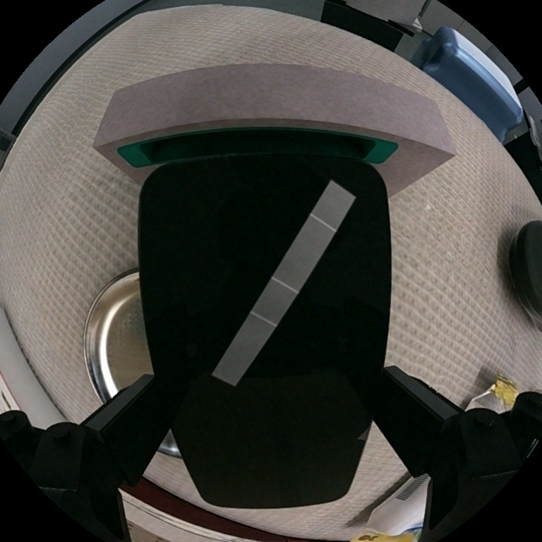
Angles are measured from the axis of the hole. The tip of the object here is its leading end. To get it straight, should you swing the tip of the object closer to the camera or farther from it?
farther

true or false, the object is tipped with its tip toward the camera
true

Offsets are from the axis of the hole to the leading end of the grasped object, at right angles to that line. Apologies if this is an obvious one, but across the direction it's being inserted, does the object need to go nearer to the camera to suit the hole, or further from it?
further

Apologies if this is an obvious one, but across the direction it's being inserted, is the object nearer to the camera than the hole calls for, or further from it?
nearer

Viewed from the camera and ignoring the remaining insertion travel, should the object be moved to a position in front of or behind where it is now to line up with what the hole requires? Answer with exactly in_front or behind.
behind

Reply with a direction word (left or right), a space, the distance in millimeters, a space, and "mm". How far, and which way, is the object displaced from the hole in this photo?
right 1.6 mm

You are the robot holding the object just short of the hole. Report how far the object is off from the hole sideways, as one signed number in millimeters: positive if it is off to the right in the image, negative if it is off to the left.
+1.6 mm

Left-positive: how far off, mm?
-1.6 mm
